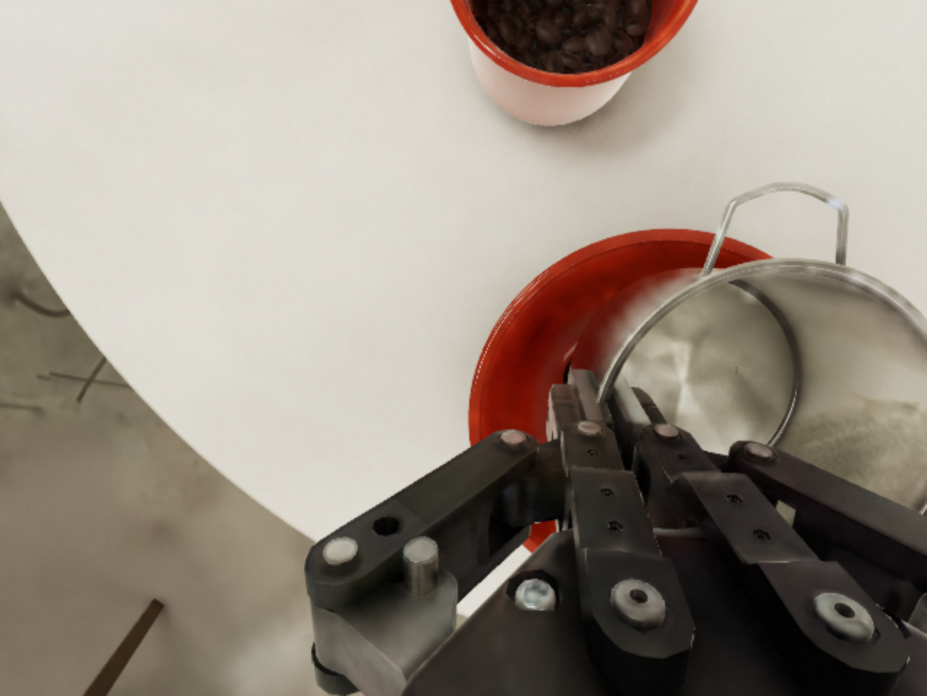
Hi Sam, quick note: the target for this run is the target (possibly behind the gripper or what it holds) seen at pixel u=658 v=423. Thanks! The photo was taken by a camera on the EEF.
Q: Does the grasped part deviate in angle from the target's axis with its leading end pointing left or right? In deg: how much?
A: left, 1°
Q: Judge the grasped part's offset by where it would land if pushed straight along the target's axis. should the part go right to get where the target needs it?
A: no
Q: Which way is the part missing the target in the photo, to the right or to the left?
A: It's missing it to the right.
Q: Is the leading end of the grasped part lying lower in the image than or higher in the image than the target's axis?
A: higher
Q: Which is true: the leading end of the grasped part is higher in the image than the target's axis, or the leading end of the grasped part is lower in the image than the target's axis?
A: higher
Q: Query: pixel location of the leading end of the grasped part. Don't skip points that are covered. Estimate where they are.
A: [682, 383]
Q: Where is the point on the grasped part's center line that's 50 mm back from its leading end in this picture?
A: [743, 422]
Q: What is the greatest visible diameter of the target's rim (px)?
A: 370 px
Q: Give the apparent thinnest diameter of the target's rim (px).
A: 345 px
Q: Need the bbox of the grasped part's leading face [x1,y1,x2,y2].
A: [567, 268, 798, 490]
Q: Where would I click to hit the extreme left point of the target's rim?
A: [478, 419]
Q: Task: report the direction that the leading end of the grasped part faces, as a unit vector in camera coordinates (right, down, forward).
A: [0.05, -0.16, 0.99]
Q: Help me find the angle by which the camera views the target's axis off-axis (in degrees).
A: 23°
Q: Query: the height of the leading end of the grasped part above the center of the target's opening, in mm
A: 14.4 mm
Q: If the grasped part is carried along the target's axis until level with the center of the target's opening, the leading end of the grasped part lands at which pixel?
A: [670, 376]
